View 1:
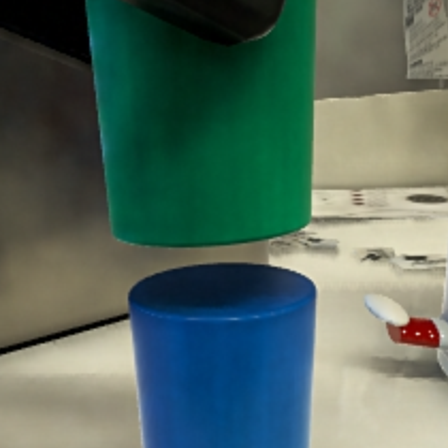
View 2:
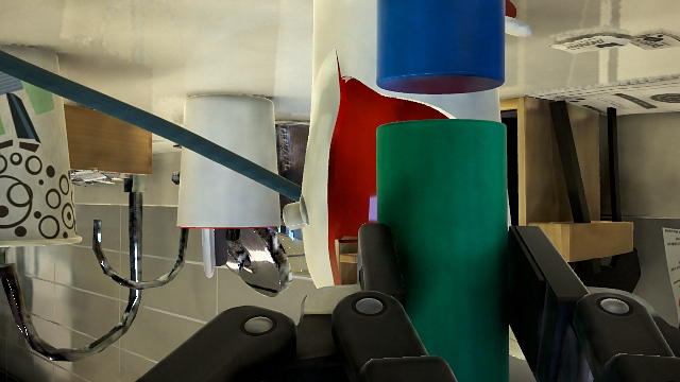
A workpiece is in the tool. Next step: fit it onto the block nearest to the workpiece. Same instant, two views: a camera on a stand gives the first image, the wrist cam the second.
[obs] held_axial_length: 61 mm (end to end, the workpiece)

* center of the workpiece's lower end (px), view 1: [209, 227]
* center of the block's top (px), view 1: [219, 285]
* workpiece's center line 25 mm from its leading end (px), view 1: [200, 42]
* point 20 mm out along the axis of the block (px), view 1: [216, 154]
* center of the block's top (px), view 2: [439, 85]
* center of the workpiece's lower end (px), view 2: [440, 125]
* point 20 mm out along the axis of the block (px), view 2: [439, 171]
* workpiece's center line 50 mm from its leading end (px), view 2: [442, 343]
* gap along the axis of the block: 9.5 mm
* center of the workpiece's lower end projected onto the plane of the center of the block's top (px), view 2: [440, 84]
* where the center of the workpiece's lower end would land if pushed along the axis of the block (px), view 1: [211, 287]

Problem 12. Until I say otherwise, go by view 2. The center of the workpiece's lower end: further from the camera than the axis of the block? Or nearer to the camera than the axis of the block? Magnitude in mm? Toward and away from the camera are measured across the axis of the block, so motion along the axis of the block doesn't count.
nearer, 1.7 mm

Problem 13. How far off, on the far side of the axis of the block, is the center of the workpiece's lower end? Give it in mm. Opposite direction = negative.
-1.7

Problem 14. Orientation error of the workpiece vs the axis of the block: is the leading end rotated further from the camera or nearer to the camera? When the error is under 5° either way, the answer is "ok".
ok

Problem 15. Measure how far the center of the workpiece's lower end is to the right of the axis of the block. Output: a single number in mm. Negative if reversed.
+0.2

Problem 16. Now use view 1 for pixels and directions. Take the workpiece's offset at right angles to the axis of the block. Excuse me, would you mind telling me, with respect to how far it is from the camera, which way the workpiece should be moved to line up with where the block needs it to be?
Farther from the camera

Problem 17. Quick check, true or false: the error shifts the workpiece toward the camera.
True
